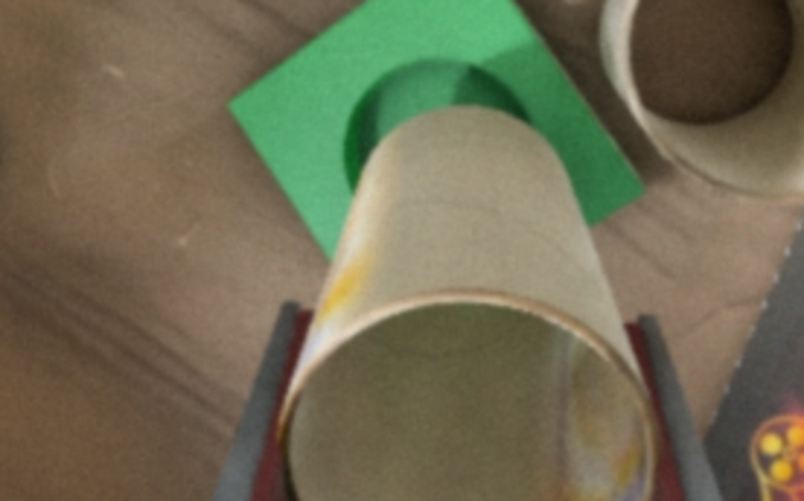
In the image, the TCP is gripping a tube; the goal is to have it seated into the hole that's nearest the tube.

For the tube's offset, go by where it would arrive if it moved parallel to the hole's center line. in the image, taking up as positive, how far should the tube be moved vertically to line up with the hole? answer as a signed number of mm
+10.7 mm
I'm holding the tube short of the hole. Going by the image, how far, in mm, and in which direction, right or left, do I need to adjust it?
11.2 mm, left
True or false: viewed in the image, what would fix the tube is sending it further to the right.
False
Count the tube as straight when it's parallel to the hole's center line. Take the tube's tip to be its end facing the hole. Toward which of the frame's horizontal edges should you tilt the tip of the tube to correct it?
Toward the bottom edge
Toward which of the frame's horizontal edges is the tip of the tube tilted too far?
Toward the top edge
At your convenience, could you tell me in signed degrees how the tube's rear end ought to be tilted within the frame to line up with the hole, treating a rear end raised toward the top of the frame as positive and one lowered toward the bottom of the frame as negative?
+10°
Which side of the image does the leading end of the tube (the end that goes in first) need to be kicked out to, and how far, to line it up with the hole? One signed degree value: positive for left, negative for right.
-8°
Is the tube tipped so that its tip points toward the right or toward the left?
Its tip points toward the left.
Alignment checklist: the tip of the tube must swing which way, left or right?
right
